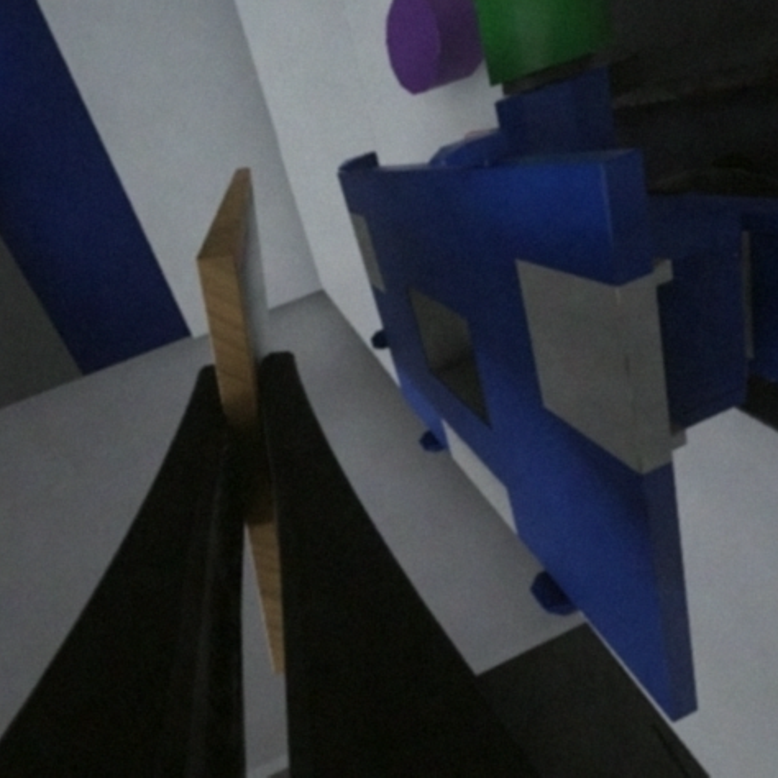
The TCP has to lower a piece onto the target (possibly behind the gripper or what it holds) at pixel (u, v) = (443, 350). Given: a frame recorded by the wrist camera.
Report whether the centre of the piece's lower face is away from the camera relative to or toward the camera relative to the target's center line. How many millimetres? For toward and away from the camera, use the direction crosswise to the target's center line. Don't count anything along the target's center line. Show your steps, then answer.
Leading end at (267, 352), target at (443, 350)
Gap along the axis ≈ 50.0 mm
Pushed straight on, it lands at (403, 299)
Its miss has a component of 13.6 px away from the camera
Scale that way ≈ 1.08 px/mm
Offset = 13.6 / 1.08 = 12.6 mm
Final answer: Away, 12.6 mm
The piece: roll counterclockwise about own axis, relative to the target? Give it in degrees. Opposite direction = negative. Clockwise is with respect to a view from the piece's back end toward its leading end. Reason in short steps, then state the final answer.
Across its leading end, its midline runs from (246, 189) to (283, 474)
Matched to the target, that would run from (246, 187) to (284, 489)
So it's rolled about 7° clockwise
Final answer: -7
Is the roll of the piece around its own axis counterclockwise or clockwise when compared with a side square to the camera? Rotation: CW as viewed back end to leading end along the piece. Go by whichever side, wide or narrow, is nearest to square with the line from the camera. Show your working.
Across its leading end, its midline runs from (246, 189) to (283, 474)
Square to the camera, that would run from (251, 200) to (287, 542)
So it's rolled about 34° clockwise
Final answer: Clockwise
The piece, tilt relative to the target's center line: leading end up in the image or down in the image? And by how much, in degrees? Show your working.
Leading end at (267, 352)
10 mm back along its center line: (238, 356)
If it were straight, that would be at (239, 364)
The difference has a component of 7.6 px up in the image
At about 3.07 px/mm, that's 7.6 / 3.07 = 2.5 mm
Its back end leans asin(2.5 / 10) = 14° that way, so its leading end points down in the image
Final answer: Down, 14 degrees
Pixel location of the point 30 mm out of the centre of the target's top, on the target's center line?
(351, 388)
